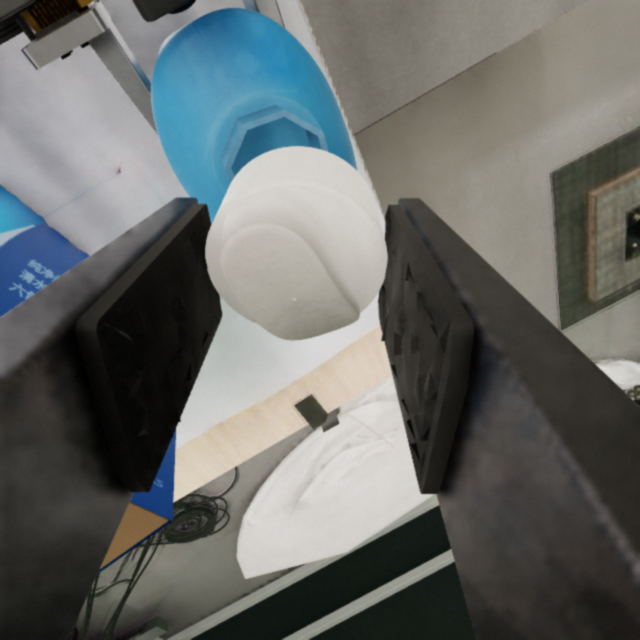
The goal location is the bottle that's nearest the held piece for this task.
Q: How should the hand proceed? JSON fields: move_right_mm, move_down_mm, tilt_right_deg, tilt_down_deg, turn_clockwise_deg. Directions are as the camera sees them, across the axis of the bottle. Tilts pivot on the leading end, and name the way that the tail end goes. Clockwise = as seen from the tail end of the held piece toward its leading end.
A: {"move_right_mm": 0.7, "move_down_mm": -5.8, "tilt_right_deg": 16, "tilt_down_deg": -10, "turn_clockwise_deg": 0}
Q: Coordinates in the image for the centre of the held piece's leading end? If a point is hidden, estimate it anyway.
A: (300, 224)
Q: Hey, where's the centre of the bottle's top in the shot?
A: (281, 170)
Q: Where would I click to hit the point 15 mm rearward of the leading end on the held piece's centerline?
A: (296, 266)
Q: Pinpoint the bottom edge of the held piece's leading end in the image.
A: (302, 285)
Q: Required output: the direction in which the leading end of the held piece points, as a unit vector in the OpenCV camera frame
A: [0.01, -0.67, 0.74]
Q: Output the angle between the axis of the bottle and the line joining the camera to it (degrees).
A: 16
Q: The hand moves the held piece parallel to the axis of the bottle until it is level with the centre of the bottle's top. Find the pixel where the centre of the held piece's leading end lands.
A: (279, 195)
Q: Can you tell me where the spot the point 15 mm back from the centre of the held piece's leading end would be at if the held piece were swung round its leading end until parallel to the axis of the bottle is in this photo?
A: (319, 251)
